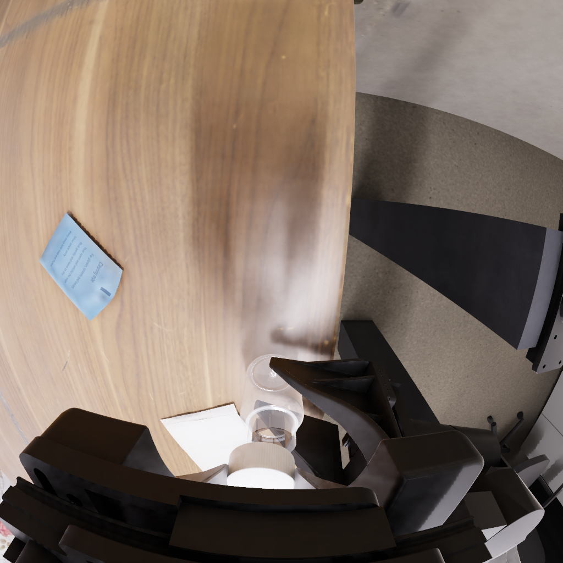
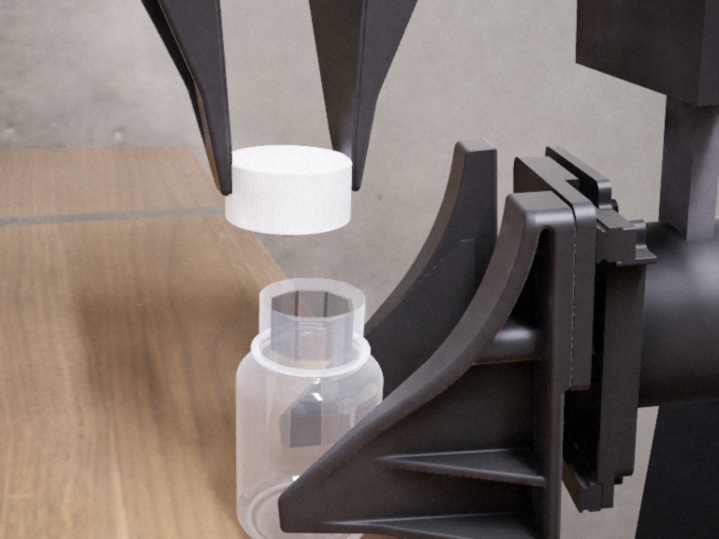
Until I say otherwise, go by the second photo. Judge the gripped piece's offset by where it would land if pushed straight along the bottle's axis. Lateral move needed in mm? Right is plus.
8 mm
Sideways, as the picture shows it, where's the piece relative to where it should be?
Too far left
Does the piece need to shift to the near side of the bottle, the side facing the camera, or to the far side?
near
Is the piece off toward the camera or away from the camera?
away from the camera
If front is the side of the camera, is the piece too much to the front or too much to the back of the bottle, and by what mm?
Too much to the back, 7 mm.
